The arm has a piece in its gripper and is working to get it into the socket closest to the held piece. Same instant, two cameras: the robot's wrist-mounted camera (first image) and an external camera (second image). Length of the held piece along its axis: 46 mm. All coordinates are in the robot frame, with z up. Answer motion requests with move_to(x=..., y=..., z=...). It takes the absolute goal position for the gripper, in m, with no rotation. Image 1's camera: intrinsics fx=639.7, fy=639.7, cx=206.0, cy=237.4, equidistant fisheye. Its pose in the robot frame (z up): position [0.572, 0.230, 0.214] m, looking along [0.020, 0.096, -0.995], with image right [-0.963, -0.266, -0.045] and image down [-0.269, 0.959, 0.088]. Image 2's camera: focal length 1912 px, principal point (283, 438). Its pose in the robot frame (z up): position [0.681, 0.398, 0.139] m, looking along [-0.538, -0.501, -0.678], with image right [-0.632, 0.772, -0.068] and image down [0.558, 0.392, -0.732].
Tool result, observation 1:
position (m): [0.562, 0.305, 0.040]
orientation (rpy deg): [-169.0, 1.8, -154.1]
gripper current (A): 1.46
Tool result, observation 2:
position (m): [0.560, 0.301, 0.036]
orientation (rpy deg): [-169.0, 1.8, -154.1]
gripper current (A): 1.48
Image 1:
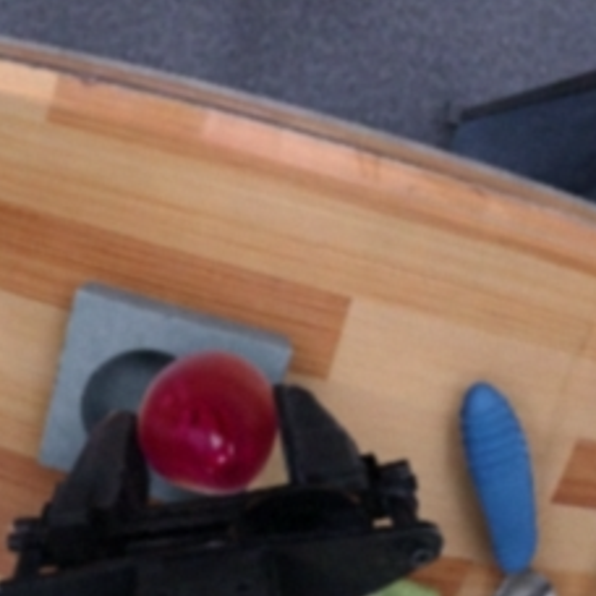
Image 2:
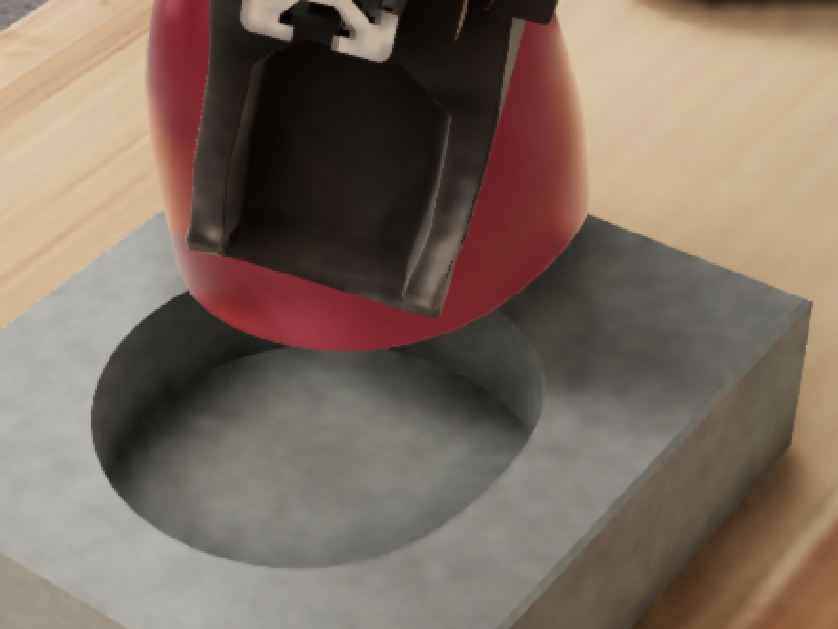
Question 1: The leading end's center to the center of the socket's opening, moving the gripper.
move_to(x=0.580, y=0.308, z=0.030)
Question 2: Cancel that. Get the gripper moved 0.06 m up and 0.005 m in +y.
move_to(x=0.560, y=0.306, z=0.096)
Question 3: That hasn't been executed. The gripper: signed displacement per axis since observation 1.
[-0.002, -0.004, -0.004]
